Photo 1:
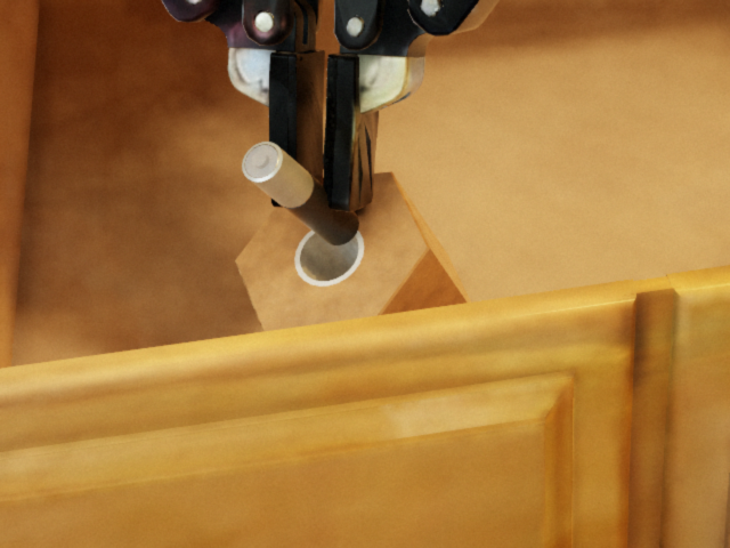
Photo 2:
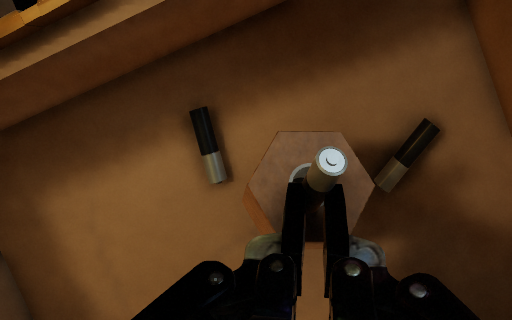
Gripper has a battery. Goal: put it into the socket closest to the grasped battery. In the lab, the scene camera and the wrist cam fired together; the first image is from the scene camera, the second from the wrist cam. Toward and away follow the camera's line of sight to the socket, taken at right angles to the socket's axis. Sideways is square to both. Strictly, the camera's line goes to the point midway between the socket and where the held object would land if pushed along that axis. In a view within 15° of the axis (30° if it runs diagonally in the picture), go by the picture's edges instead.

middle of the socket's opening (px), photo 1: [329, 253]
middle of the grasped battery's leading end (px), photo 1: [340, 227]
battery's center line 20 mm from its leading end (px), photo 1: [305, 197]
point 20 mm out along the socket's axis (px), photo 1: [296, 212]
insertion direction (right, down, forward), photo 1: [0.37, 0.48, 0.80]
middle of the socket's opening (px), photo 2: [311, 185]
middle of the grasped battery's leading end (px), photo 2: [306, 201]
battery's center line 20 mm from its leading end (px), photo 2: [317, 184]
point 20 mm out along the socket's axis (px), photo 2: [321, 174]
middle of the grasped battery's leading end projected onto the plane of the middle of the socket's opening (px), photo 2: [306, 201]
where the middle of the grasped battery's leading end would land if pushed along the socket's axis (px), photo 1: [342, 228]

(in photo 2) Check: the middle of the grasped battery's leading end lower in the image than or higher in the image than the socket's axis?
lower

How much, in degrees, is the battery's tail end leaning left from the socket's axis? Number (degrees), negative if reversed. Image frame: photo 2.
-2

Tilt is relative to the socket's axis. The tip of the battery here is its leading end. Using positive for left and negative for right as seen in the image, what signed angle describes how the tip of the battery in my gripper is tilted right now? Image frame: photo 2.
2°

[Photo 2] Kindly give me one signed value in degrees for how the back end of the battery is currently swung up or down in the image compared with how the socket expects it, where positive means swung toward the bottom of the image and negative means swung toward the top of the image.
-9°

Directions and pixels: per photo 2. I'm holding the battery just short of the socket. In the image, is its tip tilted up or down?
Down

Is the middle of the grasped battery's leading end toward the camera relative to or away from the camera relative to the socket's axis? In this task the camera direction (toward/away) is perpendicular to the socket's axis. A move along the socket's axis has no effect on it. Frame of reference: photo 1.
away

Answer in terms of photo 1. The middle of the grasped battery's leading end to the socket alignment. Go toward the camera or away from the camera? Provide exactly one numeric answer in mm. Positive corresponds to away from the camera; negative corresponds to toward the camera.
-4

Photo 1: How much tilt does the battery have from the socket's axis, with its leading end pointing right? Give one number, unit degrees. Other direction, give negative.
7

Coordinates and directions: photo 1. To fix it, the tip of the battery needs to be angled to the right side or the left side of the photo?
It needs to be angled to the left side.

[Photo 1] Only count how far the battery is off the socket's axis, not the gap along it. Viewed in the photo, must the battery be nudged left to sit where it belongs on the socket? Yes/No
Yes

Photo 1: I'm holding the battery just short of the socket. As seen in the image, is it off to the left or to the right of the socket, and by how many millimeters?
To the right, 6 mm
